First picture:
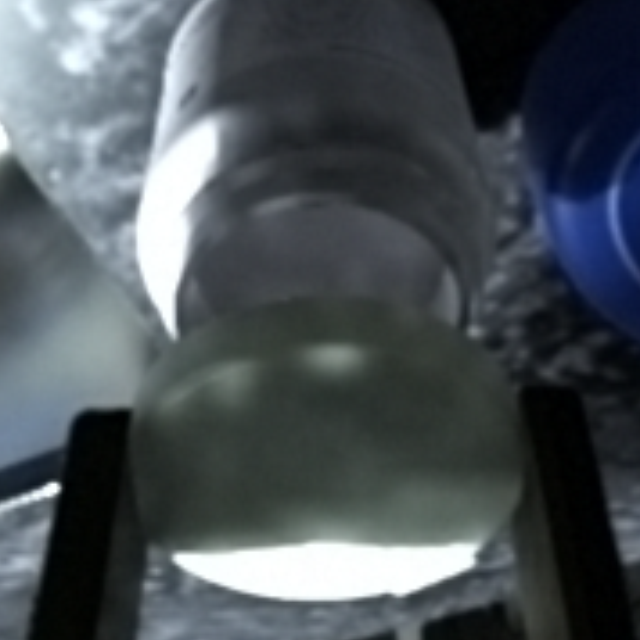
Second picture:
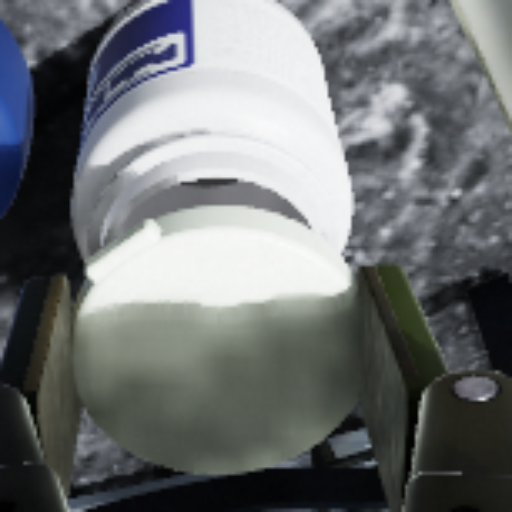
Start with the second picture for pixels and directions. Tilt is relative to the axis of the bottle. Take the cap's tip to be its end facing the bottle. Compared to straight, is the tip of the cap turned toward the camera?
No
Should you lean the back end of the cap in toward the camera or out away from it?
away
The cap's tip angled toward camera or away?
away
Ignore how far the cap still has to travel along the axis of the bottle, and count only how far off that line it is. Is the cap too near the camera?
Yes
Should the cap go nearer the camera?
No
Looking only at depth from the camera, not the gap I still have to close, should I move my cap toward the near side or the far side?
Toward the far side.
